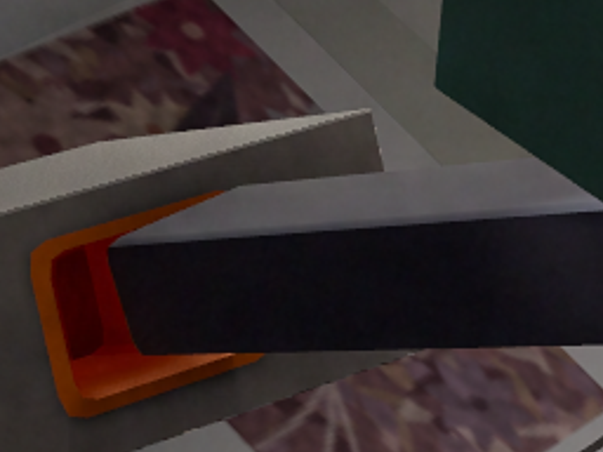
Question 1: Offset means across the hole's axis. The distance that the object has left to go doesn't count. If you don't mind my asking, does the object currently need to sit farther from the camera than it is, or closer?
closer
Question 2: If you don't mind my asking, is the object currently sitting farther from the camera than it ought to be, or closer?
farther
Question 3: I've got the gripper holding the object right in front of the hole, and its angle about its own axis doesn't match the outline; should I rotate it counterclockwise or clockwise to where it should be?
Rotate it 5° clockwise.
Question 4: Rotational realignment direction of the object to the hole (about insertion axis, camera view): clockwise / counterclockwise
clockwise
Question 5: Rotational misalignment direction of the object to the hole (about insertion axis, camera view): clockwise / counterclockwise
counterclockwise
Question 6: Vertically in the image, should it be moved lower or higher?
Lower
